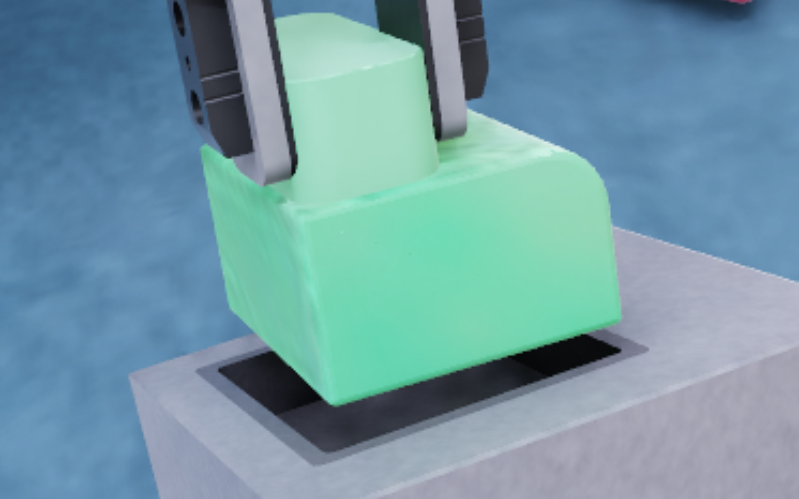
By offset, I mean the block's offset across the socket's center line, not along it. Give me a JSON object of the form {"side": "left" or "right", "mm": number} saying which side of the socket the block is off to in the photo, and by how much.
{"side": "right", "mm": 3.3}
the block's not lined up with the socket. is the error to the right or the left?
to the right
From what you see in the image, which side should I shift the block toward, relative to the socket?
The left
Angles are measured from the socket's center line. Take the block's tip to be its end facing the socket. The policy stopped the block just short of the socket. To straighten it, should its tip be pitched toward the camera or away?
Its tip should be pitched toward the camera.
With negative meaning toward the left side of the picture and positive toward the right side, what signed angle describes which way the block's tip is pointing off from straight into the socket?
-3°
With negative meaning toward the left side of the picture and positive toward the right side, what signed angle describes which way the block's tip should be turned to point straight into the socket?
+3°
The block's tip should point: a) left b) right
b
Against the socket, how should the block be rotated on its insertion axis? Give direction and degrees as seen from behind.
Anticlockwise 2°
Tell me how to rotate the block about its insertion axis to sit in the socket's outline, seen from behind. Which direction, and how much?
Counterclockwise, 2 degrees
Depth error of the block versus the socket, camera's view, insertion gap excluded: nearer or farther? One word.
nearer
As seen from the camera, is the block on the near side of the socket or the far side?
near
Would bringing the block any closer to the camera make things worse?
Yes
